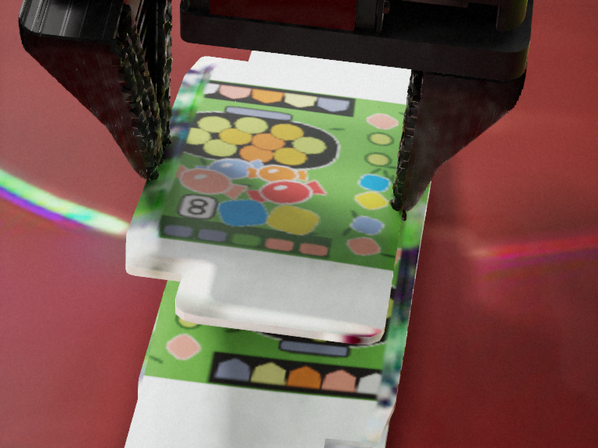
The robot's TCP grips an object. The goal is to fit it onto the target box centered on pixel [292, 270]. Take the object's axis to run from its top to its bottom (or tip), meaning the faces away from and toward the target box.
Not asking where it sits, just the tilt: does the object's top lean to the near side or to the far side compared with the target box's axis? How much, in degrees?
Far side, 12°
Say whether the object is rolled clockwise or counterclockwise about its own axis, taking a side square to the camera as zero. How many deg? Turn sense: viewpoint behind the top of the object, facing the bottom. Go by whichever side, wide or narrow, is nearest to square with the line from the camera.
Clockwise, 5°
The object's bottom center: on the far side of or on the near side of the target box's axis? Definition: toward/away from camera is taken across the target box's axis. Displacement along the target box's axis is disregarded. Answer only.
Far side
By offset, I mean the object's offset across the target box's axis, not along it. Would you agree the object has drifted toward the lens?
No
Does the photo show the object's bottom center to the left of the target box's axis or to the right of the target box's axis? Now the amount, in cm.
Left, 0.19 cm
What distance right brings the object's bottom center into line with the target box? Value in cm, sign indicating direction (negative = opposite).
+0.19
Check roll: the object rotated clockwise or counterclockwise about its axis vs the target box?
Counterclockwise
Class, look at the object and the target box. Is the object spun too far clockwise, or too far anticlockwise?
anticlockwise
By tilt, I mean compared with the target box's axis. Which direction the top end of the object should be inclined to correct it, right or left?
It should be inclined to the left.
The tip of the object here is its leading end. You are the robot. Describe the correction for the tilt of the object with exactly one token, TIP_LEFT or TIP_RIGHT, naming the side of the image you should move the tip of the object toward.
TIP_RIGHT
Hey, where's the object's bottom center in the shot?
(280, 173)
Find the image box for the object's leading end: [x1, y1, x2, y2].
[125, 46, 417, 342]
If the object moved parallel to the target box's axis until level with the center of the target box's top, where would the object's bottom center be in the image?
(284, 252)
